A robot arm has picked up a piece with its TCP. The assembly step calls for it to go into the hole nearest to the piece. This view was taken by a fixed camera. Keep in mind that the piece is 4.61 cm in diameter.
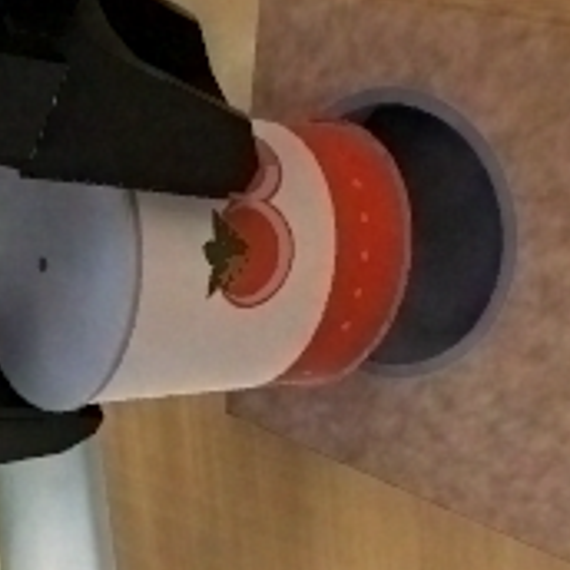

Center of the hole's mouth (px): (384, 241)

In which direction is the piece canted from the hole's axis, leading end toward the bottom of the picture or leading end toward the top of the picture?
Down

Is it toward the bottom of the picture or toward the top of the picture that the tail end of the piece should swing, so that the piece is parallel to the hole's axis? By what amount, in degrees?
Down, 17°
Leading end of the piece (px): (311, 257)
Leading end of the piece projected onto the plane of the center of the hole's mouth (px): (357, 235)
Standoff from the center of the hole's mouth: 0.014 m

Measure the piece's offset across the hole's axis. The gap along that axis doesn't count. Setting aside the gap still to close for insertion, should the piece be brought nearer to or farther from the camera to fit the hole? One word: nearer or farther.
nearer

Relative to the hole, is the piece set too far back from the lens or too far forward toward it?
Too far back from the lens, 5 mm.
